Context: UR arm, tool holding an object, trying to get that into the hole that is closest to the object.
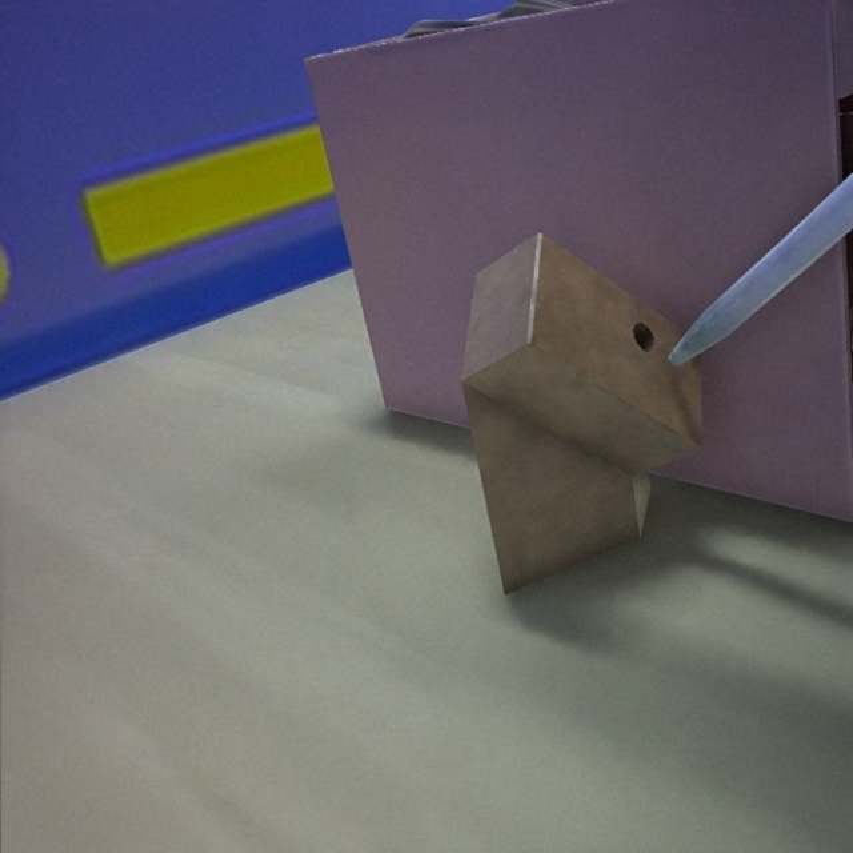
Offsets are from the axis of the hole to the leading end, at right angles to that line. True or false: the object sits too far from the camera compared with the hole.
True

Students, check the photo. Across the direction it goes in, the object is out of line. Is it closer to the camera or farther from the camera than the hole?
Farther

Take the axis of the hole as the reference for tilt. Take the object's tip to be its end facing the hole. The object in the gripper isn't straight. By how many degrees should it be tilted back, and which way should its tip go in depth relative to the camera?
14°, tip toward the camera

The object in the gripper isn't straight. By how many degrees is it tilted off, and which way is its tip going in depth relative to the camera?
14°, tip away from the camera

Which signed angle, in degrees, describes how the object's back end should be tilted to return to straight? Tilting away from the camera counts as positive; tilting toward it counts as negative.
+14°

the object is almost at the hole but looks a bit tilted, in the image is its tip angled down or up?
its tip is angled down.

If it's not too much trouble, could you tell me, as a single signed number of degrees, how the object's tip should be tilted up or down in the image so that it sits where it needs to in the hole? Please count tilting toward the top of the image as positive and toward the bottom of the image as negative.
+13°

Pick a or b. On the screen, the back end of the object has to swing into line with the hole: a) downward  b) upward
a

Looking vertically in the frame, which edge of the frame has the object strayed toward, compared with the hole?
The bottom edge

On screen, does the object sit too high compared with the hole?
No

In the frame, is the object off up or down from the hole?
down
